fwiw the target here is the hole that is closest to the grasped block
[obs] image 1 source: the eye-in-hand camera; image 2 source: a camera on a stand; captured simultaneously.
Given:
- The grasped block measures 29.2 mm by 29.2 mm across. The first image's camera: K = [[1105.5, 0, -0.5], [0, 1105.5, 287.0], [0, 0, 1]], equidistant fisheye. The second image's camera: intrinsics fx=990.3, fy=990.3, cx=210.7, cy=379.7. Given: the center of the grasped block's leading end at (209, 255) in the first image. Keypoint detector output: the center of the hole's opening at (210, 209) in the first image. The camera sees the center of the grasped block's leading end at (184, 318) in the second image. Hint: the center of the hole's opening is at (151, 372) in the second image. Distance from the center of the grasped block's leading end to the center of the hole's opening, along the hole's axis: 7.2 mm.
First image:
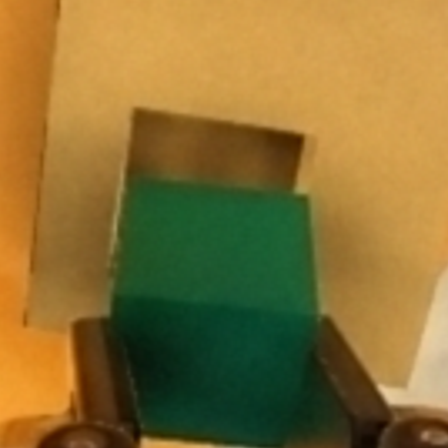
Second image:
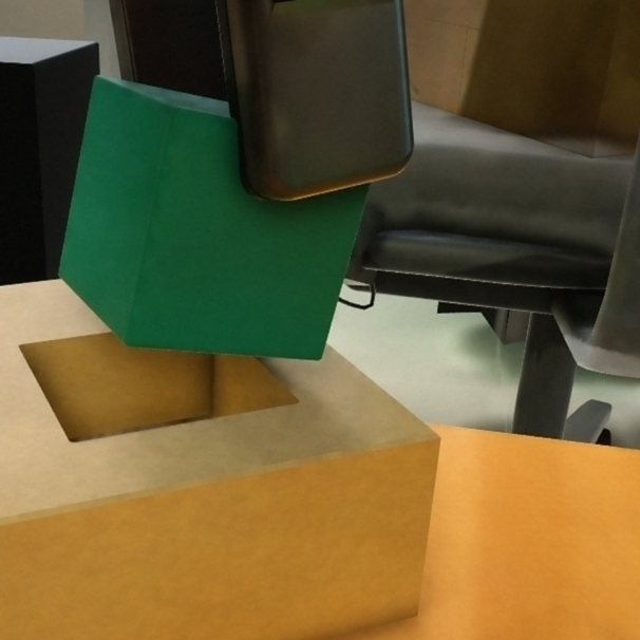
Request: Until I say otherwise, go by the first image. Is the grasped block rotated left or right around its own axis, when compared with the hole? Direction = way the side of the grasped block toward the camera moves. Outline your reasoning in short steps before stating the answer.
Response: Across its leading end, its midline runs from (121, 246) to (296, 264)
Matched to the hole, that would run from (122, 243) to (295, 268)
So it's rolled about 3° left
So: Left
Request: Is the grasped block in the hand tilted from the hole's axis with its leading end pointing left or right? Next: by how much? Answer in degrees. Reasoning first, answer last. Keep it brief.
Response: Leading end at (209, 255)
20 mm back along its center line: (206, 336)
If it were straight, that would be at (207, 310)
The difference has a component of 0.1 px right
At about 6.63 px/mm, that's 0.1 / 6.63 = 0.0 mm
Its back end leans asin(0.0 / 20) = 0° that way
So: 0°
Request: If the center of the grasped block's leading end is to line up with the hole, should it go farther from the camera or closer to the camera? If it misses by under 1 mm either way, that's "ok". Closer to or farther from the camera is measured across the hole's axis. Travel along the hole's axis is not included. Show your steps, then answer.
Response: The first image: leading end at (209, 255), hole at (210, 209)
The second image: leading end at (184, 318), hole at (151, 372)
Let g be the gap along the axis, d the offset away from the first image's camera, and s the offset to the right in the first image
s ≈ 0.1 mm
In the first image it looks 7.7 mm out along the axis: 0.37 g + 0.93 d = 7.7
In the second image it looks 7.6 mm out along the axis: 0.9 g + 0.19 d + 0.39 s = 7.6
Solving: g = 7.3 mm, d = 5.4 mm
So: Closer
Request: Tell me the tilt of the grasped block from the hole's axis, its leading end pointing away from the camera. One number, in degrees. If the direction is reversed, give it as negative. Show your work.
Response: If it were straight, the grasped block would be seen about 24° from end-on
It's seen about 38° from end-on
Its back end leans 38 - 24 = 14° farther from the camera, so its leading end points closer to the camera
So: -14
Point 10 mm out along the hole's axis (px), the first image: (209, 231)
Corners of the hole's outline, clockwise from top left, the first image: (129, 105), (319, 135), (283, 306), (106, 278)
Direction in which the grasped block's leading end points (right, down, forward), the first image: [0.17, -0.64, 0.75]
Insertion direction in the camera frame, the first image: [0.18, -0.43, 0.88]
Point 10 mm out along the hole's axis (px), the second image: (150, 306)
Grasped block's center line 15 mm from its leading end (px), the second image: (208, 214)
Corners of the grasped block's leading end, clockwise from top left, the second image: (56, 276), (230, 295), (323, 362), (125, 348)
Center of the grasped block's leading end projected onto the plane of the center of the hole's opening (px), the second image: (184, 364)
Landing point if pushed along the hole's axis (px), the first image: (209, 238)
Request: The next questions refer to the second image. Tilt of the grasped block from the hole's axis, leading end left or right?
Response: Left
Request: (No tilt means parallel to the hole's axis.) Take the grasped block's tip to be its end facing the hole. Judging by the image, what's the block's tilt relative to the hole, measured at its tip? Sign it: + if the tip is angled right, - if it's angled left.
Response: -12°
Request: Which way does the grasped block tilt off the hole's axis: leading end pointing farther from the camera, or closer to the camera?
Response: Closer
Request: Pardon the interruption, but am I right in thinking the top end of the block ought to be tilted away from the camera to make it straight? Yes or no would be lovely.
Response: No
